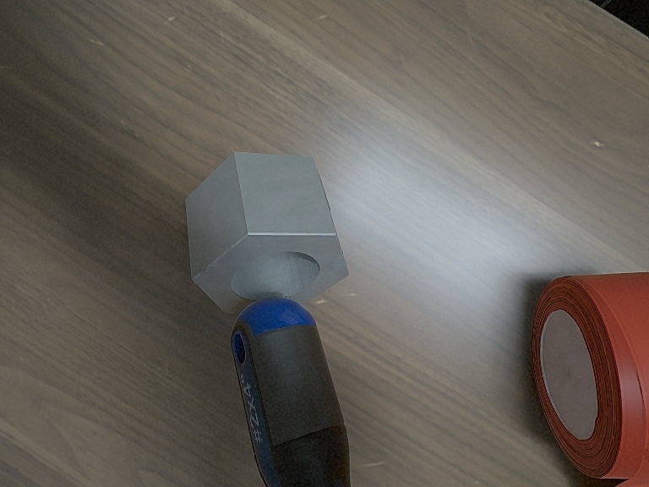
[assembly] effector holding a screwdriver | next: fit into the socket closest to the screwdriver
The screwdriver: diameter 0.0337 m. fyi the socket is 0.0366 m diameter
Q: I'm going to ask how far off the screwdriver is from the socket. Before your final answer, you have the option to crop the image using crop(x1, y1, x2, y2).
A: crop(130, 177, 440, 487)
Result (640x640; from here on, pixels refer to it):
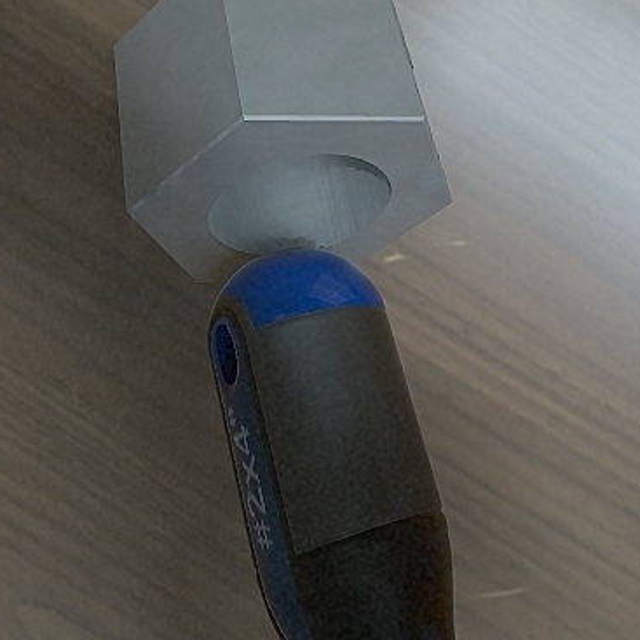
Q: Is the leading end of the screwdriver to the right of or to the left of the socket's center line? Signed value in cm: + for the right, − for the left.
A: -0.59
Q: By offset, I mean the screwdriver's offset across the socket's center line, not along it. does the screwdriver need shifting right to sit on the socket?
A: yes
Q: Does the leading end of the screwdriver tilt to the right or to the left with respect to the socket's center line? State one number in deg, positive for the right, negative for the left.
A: -3
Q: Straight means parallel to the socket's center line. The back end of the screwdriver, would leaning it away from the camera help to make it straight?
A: No
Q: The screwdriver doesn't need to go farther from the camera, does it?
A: No, it doesn't.
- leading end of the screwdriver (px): (279, 257)
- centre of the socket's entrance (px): (301, 208)
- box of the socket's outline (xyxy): [207, 154, 390, 255]
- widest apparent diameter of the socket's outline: 187 px
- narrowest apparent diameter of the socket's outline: 95 px
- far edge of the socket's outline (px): (308, 252)
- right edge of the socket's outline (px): (391, 190)
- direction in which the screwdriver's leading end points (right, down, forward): [-0.28, -0.88, 0.39]
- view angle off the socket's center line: 59°
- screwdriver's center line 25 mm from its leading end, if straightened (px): (301, 379)
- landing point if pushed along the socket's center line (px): (273, 218)
